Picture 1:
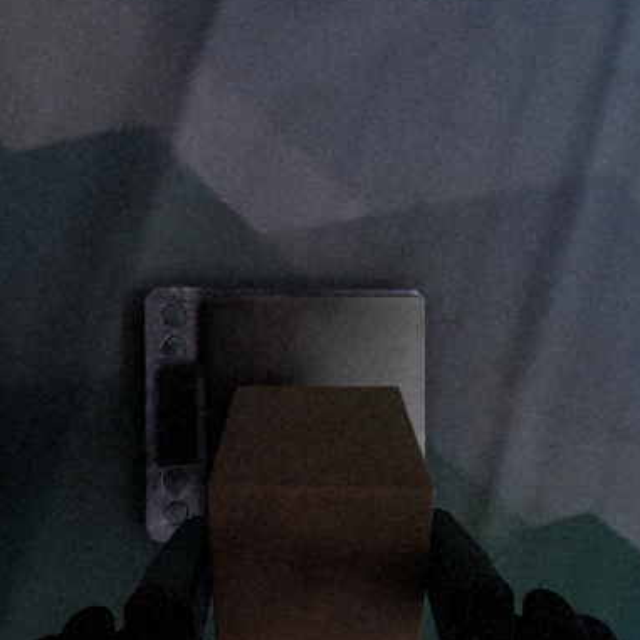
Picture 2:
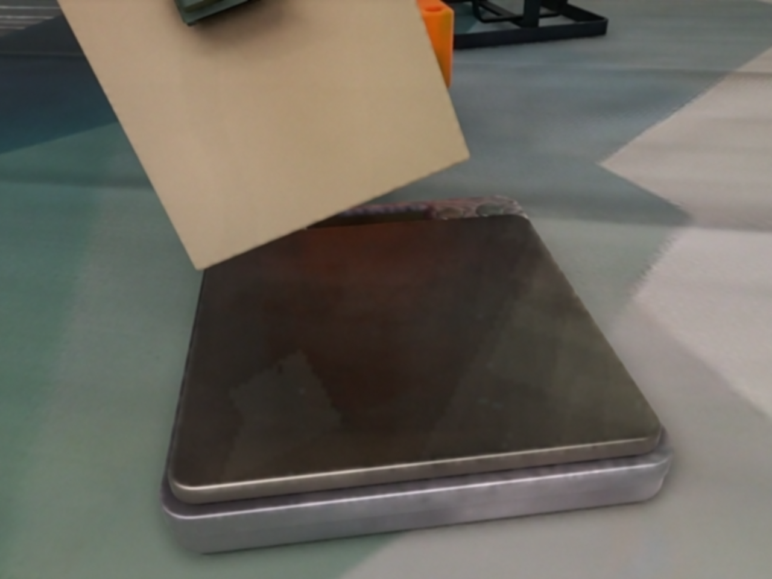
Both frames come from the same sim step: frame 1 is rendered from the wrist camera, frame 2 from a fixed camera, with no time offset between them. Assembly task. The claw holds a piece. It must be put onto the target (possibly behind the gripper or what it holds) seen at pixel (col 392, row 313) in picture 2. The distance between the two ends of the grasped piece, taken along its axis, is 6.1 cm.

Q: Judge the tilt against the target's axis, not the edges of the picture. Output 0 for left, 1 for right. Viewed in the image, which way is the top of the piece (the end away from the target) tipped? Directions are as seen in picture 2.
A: 0
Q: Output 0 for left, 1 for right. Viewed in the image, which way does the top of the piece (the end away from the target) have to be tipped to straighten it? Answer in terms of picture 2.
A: 1
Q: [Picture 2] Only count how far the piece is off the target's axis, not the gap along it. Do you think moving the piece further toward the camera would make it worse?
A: No
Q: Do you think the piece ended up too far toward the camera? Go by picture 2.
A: No
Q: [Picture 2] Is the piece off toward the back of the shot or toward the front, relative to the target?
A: Toward the back
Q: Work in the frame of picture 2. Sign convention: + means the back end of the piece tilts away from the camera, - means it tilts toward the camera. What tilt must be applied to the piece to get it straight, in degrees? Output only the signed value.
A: -14
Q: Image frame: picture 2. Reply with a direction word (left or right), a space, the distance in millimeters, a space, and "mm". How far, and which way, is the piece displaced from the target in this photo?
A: left 13.7 mm
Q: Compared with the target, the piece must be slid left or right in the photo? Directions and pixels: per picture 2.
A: Right
